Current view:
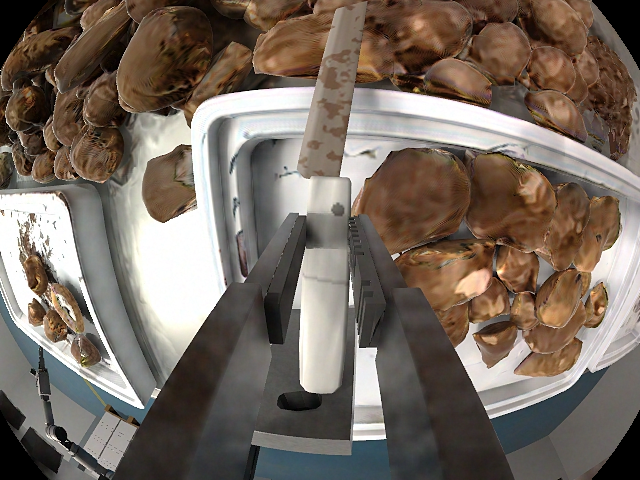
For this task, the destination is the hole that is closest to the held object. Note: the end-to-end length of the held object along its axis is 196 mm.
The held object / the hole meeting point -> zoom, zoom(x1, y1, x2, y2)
zoom(240, 250, 420, 430)
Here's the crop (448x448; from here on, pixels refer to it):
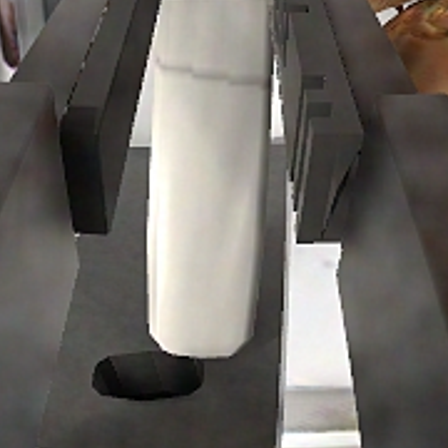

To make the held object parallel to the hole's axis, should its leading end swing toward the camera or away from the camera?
away

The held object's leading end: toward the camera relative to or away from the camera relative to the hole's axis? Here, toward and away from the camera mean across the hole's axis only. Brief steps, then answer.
Leading end at (199, 351), hole at (147, 375)
Gap along the axis ≈ 8.6 mm
Pushed straight in, it lands at (205, 373)
Its miss has a component of 12.5 px toward the camera
Scale that way ≈ 3.87 px/mm
Offset = 12.5 / 3.87 = 3.2 mm
Answer: toward

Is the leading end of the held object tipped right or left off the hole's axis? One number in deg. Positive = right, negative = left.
-13
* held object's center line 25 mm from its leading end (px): (206, 246)
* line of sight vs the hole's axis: 34 deg
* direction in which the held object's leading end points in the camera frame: [-0.05, 0.99, 0.10]
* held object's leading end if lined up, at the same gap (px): (139, 353)
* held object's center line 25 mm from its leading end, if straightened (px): (181, 269)
